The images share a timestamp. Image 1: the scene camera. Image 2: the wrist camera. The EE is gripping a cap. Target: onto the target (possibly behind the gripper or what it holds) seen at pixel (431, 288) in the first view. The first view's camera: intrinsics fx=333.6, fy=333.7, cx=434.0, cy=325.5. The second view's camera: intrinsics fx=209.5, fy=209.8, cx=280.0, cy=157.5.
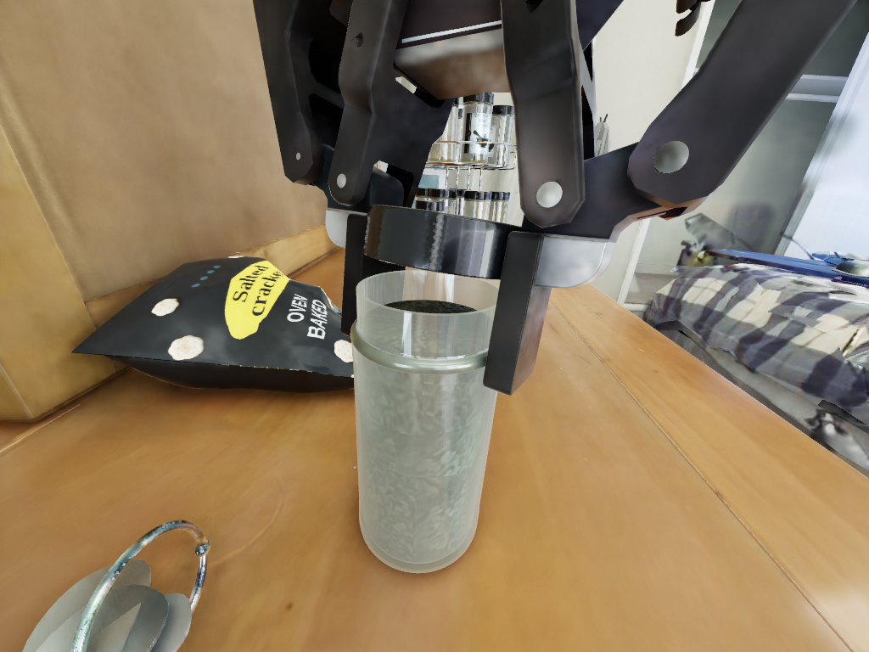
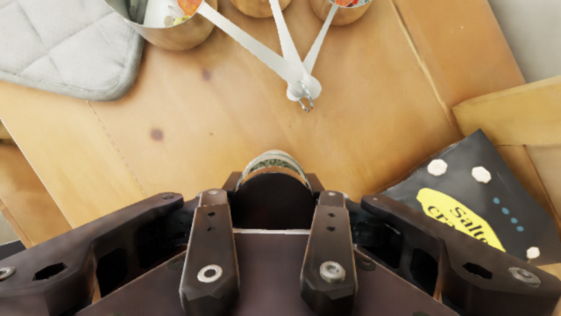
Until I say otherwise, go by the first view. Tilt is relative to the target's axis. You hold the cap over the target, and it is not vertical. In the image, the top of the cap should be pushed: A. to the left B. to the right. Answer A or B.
A

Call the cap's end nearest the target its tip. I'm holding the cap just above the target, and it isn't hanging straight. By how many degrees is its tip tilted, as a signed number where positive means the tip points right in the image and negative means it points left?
-5.2°

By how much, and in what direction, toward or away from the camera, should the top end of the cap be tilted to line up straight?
7.6° toward the camera

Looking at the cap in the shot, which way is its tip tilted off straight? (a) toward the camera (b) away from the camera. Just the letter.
a

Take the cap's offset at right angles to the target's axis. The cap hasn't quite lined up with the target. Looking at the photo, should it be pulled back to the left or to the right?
It should be pulled back to the left.

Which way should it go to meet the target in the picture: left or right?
Left

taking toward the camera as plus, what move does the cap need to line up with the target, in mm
+5.5 mm
